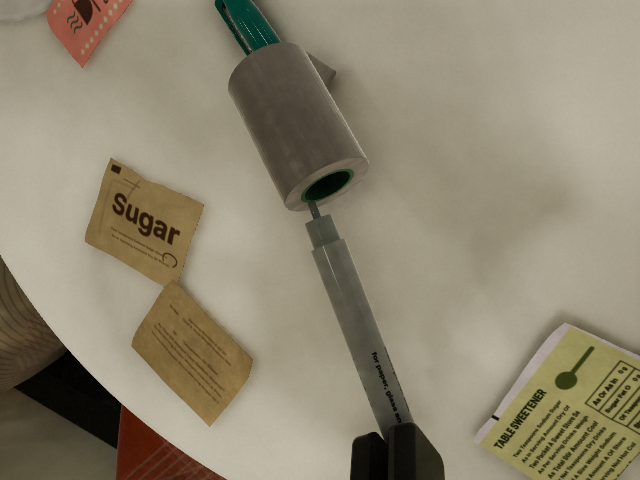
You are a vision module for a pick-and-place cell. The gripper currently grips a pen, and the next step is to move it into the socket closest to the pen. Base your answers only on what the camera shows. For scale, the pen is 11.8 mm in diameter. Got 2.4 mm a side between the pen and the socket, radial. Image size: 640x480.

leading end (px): (310, 200)
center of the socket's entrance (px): (327, 186)
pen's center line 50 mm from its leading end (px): (367, 347)
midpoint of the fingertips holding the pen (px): (397, 446)
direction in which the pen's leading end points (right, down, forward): [-0.36, -0.93, 0.07]
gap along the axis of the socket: 2.6 mm
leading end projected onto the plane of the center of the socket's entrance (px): (307, 193)
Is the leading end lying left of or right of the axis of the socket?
left
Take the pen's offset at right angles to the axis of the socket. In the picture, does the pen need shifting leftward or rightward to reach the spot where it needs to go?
It needs shifting rightward.
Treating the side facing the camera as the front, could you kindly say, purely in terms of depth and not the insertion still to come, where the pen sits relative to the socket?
In front of it
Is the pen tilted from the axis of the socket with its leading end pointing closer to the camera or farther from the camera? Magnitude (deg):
closer, 11.3°
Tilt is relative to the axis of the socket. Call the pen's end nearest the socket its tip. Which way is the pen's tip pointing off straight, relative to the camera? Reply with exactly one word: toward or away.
toward
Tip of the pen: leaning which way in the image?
Right
